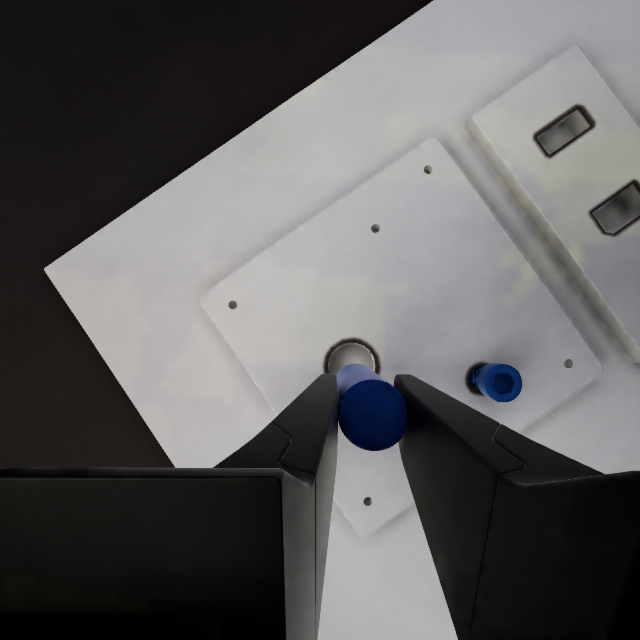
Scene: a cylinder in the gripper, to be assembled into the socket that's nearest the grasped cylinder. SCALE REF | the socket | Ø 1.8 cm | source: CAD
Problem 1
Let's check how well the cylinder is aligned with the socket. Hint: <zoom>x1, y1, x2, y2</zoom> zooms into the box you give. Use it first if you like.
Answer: <zoom>280, 310, 420, 450</zoom>
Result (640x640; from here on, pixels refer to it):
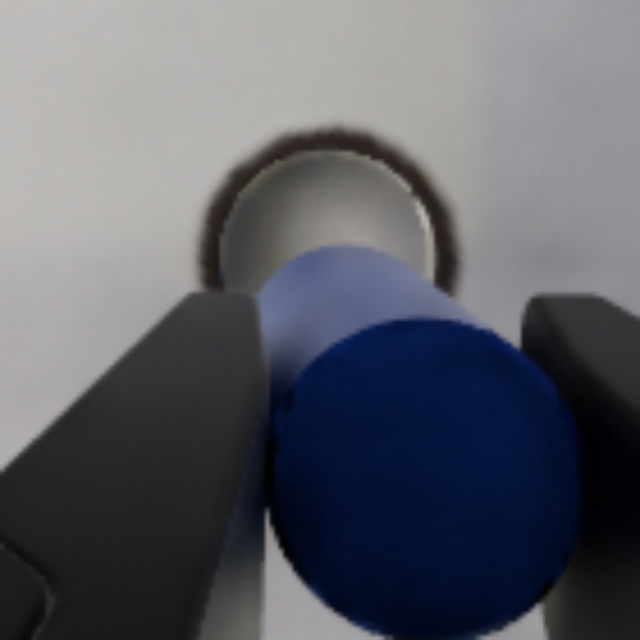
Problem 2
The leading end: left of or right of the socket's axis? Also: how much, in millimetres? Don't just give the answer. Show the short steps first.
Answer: Leading end at [348, 351], socket at [327, 258]
Gap along the axis ≈ 15.4 mm
Pushed straight in, it lands at [335, 325]
Its miss has a component of 7.5 px right
Scale that way ≈ 12.11 px/mm
Offset = 7.5 / 12.11 = 0.6 mm
So: Right, 0.6 mm
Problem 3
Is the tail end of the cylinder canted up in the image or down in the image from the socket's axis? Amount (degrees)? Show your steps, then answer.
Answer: Leading end at [348, 351]
30 mm back along its center line: [389, 417]
If it were straight, that would be at [383, 421]
The difference has a component of 4.4 px up in the image
At about 17.25 px/mm, that's 4.4 / 17.25 = 0.3 mm
Its tail end leans asin(0.3 / 30) = 1° that way, so its leading end points down in the image
So: Up, 1°
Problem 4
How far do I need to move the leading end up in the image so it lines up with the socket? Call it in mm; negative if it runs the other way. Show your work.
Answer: Leading end at [348, 351], socket at [327, 258]
Gap along the axis ≈ 15.4 mm
Pushed straight in, it lands at [335, 325]
Its miss has a component of 67.2 px down in the image
Scale that way ≈ 12.13 px/mm
Offset = 67.2 / 12.13 = 5.5 mm
So: 5.5
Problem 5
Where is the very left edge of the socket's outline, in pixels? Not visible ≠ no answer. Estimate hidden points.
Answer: [218, 258]
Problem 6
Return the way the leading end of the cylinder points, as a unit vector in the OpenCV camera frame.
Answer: [0.01, 0.04, 1.00]
